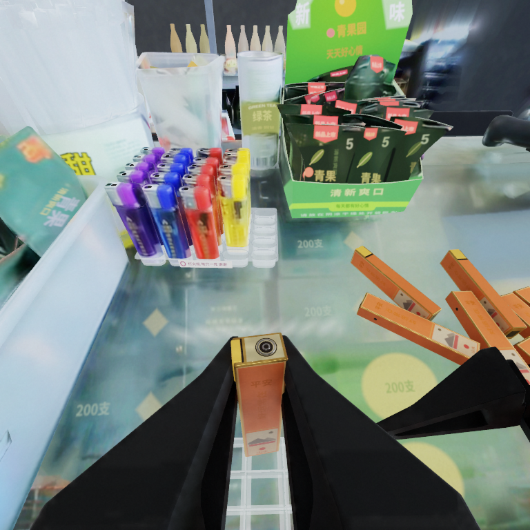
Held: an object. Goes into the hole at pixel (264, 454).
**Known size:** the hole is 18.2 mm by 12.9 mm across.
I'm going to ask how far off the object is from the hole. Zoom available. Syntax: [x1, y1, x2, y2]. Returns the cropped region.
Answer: [190, 370, 330, 510]
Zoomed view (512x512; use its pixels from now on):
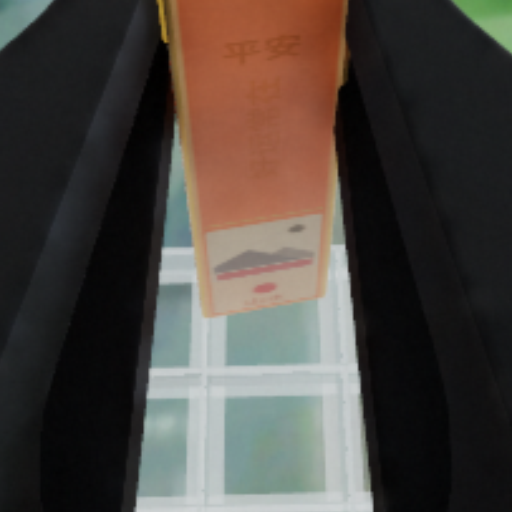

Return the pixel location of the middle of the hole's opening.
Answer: [273, 308]

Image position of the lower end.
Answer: [259, 263]

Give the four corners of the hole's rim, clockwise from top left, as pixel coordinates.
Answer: [209, 256], [333, 251], [341, 362], [208, 368]

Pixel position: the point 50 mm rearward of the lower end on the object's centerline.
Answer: [256, 89]

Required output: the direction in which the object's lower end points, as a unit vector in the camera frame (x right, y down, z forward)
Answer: [0.00, 0.79, 0.61]

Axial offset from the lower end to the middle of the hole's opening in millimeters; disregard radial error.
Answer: Hard to tell from nearly end-on: about 0 to 11 mm. A side view would help.

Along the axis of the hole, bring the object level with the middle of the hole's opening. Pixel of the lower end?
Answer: [259, 269]

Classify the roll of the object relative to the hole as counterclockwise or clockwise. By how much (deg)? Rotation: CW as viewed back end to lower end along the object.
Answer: Counterclockwise, 6.5°

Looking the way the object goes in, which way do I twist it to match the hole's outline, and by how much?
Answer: Clockwise, 6.5°

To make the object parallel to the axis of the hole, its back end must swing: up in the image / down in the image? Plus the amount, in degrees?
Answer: Down, 8.7°

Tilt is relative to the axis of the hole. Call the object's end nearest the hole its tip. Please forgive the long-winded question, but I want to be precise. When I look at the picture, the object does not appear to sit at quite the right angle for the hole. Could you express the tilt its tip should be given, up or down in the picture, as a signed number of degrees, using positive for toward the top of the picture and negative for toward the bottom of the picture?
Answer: +8.7°

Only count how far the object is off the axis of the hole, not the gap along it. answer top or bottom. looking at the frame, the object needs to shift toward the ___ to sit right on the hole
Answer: bottom

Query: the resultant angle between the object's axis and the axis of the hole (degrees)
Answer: 8.7°
